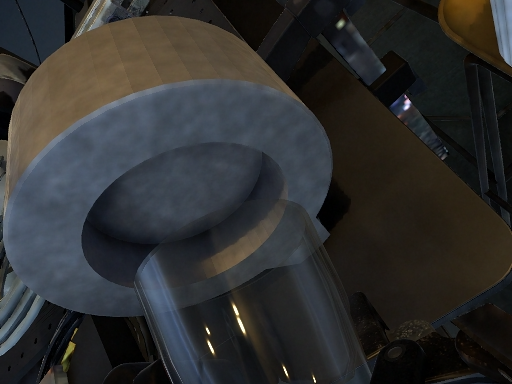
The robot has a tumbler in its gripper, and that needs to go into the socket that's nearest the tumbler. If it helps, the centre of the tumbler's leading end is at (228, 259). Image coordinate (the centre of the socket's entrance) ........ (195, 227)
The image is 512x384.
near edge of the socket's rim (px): (161, 153)
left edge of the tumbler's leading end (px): (140, 298)
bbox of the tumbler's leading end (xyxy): [133, 198, 309, 307]
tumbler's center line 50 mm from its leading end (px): (281, 381)
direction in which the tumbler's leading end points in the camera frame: [-0.40, -0.74, 0.54]
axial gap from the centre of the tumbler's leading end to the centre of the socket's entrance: 6 mm
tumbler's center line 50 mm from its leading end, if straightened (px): (280, 377)
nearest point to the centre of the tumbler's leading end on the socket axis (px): (200, 238)
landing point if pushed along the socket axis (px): (223, 249)
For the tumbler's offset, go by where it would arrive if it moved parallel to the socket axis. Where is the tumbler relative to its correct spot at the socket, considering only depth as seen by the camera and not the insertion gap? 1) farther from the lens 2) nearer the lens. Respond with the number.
1
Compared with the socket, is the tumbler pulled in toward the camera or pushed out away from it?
Pushed out
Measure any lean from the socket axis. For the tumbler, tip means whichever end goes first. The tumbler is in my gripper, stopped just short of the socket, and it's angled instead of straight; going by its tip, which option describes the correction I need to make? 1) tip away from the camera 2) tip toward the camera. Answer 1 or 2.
1
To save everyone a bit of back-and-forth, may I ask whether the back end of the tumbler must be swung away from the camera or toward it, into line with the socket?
Toward
